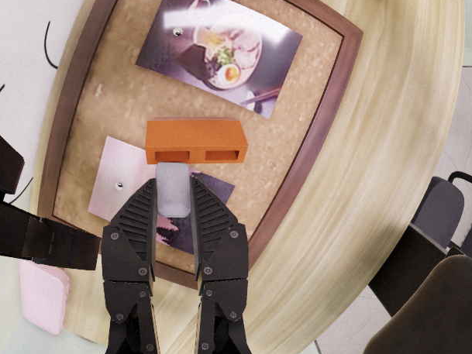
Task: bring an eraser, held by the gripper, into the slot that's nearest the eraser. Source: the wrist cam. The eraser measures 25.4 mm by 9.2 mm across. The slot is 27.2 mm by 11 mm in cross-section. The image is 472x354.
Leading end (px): (171, 165)
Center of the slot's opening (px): (172, 156)
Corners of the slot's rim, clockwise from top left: (154, 151), (189, 150), (189, 160), (155, 161)
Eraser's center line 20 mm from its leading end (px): (172, 187)
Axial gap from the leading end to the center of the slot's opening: 4.1 mm
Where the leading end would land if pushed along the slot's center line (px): (171, 161)
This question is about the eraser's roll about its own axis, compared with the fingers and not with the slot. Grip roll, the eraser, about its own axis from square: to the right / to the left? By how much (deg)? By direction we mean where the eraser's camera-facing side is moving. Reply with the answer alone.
Right, 7.7°
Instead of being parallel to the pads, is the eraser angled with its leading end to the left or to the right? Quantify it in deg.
Left, 1.6°
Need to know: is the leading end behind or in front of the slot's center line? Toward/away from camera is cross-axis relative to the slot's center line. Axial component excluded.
Behind
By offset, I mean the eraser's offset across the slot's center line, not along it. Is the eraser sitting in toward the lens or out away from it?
out
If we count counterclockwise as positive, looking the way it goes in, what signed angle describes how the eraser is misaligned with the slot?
-7.6°
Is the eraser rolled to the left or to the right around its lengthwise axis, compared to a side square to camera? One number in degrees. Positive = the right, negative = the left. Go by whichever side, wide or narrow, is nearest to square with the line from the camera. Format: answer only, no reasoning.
8.6
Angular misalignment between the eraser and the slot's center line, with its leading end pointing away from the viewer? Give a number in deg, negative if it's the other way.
-7.8
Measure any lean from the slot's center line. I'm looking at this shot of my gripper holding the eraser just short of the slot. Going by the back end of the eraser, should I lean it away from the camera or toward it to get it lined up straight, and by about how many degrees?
Toward the camera, 7.8°
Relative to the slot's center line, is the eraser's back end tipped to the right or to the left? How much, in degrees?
Right, 1.3°
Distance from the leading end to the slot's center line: 6.1 mm
